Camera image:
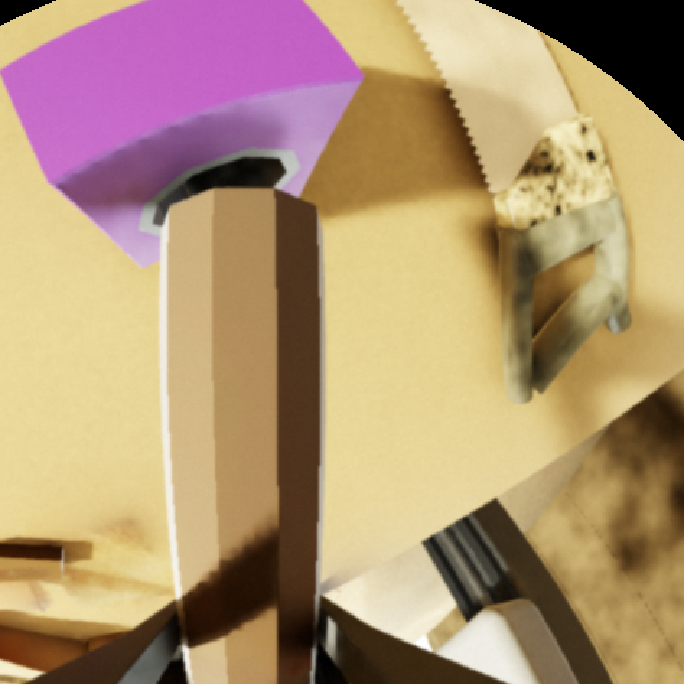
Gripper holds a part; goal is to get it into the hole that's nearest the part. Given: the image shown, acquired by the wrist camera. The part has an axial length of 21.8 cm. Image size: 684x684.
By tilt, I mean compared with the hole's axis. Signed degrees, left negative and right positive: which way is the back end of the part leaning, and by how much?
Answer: -22°
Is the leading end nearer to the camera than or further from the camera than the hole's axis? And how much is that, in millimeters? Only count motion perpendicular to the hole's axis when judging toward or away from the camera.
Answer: nearer, 14.0 mm
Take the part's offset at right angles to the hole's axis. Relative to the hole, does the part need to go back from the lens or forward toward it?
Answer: Back from the lens, 14.0 mm.
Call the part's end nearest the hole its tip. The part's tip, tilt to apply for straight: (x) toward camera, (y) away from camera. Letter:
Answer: x
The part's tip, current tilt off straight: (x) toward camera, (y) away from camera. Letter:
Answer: y
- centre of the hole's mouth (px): [219, 194]
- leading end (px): [242, 222]
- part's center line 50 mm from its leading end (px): [244, 435]
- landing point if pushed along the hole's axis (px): [216, 173]
